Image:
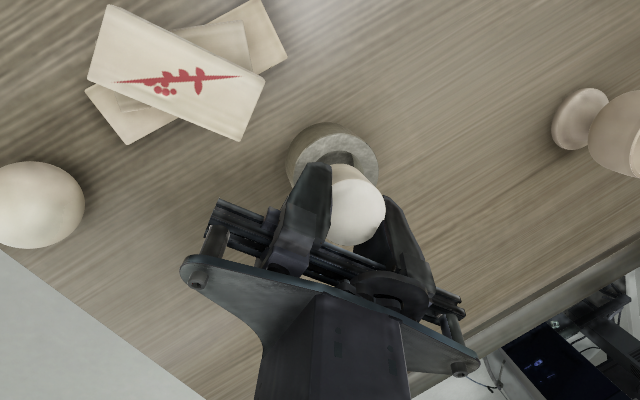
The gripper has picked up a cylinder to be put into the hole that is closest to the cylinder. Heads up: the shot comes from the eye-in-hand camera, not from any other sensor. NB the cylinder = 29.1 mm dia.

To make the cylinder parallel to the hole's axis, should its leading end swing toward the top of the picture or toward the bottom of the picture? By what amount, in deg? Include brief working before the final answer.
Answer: Leading end at (338, 192)
20 mm back along its center line: (346, 206)
If it were straight, that would be at (350, 210)
The difference has a component of 4.7 px toward the top of the picture
At about 2.08 px/mm, that's 4.7 / 2.08 = 2.3 mm
Its tail end leans asin(2.3 / 20) = 7° that way, so its leading end points toward the bottom of the picture
So: 7 deg up
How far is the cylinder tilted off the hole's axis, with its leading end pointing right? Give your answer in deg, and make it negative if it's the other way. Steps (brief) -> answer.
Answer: Leading end at (338, 192)
20 mm back along its center line: (346, 206)
If it were straight, that would be at (350, 210)
The difference has a component of 4.4 px left
At about 2.22 px/mm, that's 4.4 / 2.22 = 2.0 mm
Its tail end leans asin(2.0 / 20) = 6° that way, so its leading end points right
So: 6
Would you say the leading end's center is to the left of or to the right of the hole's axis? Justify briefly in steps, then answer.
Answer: Leading end at (338, 192), hole at (336, 177)
Gap along the axis ≈ 20.3 mm
Pushed straight in, it lands at (328, 178)
Its miss has a component of 8.7 px left
Scale that way ≈ 1.81 px/mm
Offset = 8.7 / 1.81 = 4.8 mm
So: Left
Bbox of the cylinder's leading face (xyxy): [308, 163, 367, 220]
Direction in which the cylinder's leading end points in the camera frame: [-0.13, -0.30, 0.94]
